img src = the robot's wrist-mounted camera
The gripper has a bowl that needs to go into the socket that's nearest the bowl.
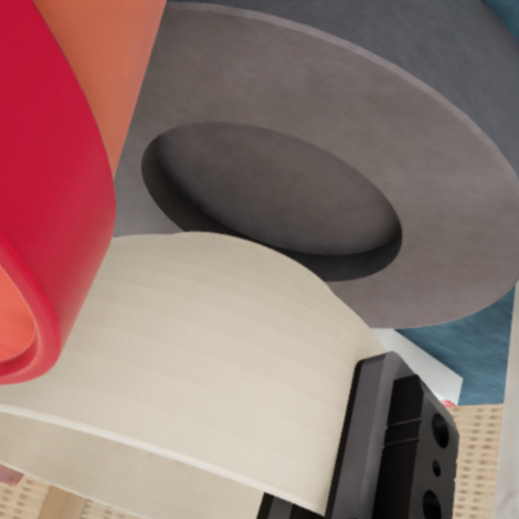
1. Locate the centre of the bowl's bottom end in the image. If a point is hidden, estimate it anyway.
[246, 286]
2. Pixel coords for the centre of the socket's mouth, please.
[270, 213]
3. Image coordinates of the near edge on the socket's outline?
[296, 137]
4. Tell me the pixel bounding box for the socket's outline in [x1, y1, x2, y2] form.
[142, 121, 402, 281]
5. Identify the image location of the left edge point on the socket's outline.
[141, 166]
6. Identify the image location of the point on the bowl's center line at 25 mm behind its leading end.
[215, 372]
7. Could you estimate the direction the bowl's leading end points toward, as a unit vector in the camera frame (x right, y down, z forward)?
[0.28, -0.89, 0.35]
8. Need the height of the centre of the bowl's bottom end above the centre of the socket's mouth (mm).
32.4 mm
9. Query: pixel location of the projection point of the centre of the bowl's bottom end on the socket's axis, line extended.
[238, 308]
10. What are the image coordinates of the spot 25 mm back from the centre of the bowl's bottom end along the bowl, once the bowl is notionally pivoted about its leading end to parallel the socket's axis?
[216, 373]
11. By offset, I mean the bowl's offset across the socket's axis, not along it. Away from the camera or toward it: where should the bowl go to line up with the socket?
Away from it
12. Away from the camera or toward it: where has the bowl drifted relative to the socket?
Toward it
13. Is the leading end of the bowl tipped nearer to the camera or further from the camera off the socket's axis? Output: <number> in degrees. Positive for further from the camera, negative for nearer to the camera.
0
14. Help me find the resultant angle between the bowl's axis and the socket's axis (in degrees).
1 degree
